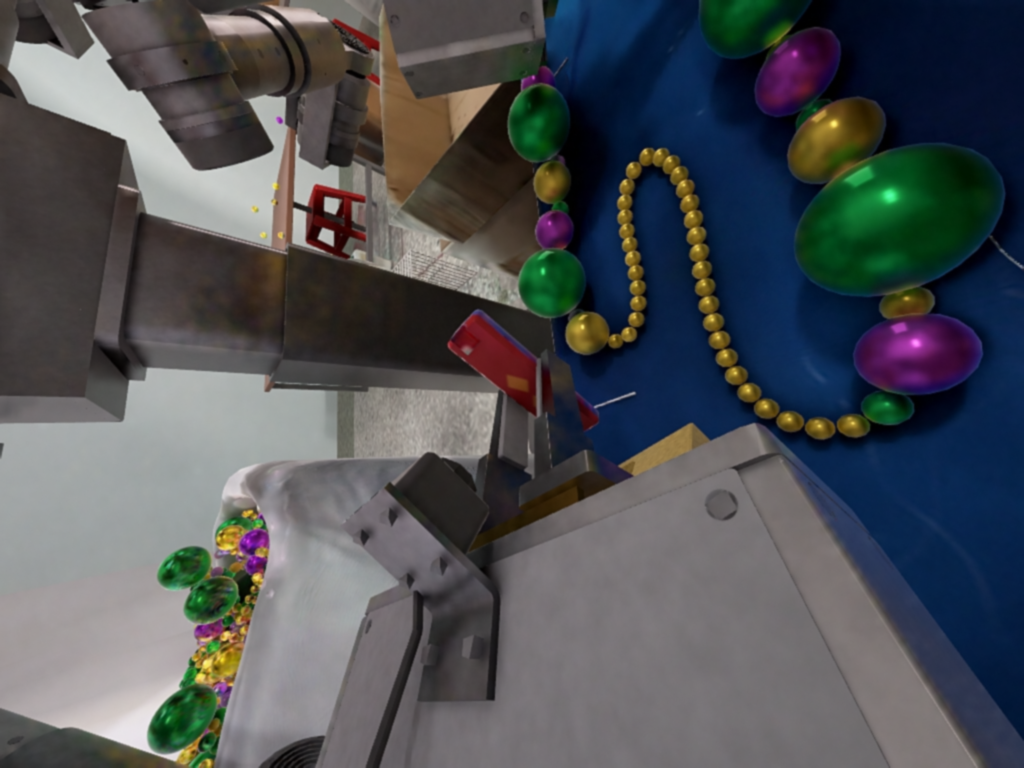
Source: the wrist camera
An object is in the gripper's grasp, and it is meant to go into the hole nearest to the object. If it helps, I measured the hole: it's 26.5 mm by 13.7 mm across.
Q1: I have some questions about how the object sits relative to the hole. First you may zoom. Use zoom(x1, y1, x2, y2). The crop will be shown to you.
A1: zoom(460, 290, 700, 530)
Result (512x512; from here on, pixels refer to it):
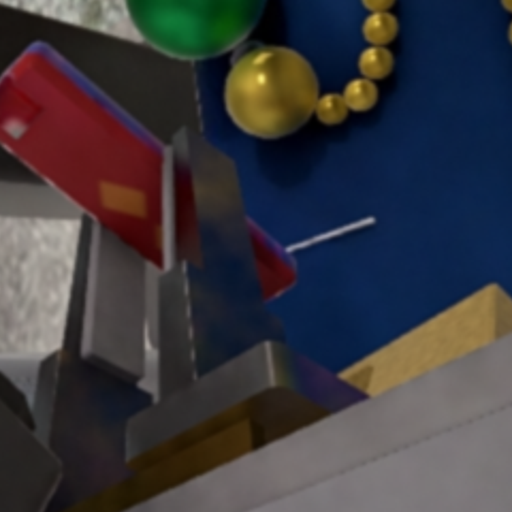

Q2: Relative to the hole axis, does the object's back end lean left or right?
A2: left

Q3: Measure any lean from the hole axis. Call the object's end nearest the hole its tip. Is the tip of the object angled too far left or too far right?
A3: Too far right

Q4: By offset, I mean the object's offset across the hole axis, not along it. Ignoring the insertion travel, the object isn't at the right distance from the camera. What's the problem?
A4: It's too far from the camera.

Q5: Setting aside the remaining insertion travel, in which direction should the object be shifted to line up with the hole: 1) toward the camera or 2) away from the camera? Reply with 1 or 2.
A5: 1

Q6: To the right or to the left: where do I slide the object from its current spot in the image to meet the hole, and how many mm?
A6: To the left, 7.2 mm

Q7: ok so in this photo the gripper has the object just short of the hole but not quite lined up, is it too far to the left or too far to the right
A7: too far to the right

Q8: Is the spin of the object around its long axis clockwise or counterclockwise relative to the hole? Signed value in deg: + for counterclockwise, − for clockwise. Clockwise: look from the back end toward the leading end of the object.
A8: 3

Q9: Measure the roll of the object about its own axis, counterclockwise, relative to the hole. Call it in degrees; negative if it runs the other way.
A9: 3

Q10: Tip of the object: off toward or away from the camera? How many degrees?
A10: Away, 20°

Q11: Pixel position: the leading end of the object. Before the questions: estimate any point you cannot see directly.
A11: [263, 295]

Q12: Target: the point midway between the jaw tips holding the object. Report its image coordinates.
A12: [155, 191]

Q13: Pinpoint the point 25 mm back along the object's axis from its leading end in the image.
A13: [189, 233]

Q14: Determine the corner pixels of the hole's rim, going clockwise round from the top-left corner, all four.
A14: [292, 409], [375, 360], [365, 397], [277, 445]

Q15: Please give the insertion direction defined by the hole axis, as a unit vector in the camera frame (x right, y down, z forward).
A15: [0.69, 0.72, -0.07]

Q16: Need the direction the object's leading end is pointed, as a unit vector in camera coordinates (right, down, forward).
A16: [0.75, 0.61, 0.27]

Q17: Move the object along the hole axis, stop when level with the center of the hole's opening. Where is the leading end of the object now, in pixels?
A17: [340, 374]
